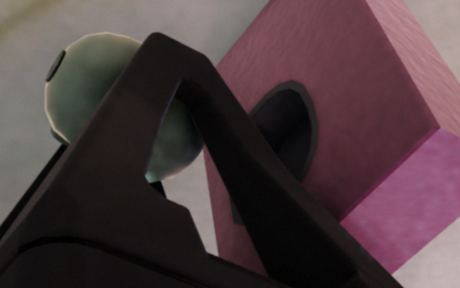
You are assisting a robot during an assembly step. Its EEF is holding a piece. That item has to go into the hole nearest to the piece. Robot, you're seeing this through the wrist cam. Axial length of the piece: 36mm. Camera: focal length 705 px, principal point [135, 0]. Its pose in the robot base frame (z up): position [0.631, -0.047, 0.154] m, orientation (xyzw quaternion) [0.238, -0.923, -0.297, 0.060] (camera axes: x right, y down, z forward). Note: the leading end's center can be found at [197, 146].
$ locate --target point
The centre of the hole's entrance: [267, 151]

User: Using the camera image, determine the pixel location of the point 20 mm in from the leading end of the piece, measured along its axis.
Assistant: [119, 102]

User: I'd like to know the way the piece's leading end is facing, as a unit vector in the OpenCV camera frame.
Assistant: [0.85, 0.51, 0.16]

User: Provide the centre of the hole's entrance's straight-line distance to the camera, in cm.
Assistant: 15.8 cm

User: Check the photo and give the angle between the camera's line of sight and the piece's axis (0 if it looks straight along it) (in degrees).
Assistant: 70

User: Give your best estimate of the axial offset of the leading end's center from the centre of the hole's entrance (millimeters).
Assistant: 12.5

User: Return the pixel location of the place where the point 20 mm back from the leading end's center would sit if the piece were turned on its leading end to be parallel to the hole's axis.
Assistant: [118, 110]

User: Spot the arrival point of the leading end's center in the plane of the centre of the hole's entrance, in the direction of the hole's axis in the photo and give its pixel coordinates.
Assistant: [244, 168]

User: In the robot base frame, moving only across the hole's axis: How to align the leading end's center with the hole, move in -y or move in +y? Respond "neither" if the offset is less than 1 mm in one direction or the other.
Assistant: -y

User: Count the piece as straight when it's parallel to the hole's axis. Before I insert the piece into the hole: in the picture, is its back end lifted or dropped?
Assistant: Lifted

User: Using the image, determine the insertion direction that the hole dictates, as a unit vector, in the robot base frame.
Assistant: [-1.00, 0.05, 0.00]

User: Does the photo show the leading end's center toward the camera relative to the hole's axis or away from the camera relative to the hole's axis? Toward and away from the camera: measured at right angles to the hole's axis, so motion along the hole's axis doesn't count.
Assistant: away

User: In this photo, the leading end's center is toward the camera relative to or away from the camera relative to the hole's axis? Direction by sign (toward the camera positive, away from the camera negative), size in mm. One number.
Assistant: -6.2

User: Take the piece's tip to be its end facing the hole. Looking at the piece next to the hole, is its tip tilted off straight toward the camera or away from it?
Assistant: Its tip is tilted off toward the camera.

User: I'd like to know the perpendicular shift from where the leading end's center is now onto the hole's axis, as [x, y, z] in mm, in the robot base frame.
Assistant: [-0.4, -8.1, 1.4]

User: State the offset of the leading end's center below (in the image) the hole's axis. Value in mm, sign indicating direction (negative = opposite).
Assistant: 5.4

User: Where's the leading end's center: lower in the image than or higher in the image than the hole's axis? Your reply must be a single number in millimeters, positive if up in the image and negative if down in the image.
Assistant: -5.4
